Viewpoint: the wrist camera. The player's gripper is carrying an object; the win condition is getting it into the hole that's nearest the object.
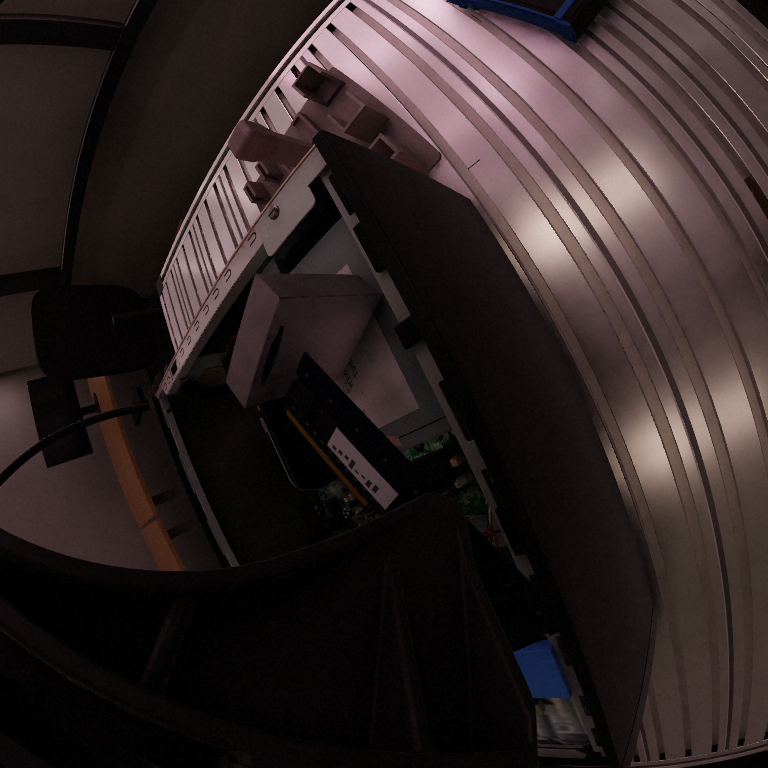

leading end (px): (292, 381)
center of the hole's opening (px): (271, 358)
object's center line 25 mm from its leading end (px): (331, 426)
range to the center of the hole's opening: 14.9 cm
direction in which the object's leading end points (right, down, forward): [-0.67, -0.66, 0.35]
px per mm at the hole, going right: 2.5
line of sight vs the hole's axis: 54 degrees
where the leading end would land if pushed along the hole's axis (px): (278, 364)
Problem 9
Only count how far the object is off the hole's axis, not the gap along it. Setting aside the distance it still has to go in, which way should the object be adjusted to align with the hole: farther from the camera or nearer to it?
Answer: Nearer
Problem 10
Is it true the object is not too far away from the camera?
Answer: No
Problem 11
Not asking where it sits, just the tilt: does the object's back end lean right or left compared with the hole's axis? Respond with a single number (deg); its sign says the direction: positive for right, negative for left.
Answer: 0
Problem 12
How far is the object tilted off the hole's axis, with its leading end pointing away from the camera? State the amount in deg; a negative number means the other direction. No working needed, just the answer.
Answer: 0
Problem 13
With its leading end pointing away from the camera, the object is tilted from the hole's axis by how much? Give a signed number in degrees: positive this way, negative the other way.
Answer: 0
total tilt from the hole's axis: 1 degree
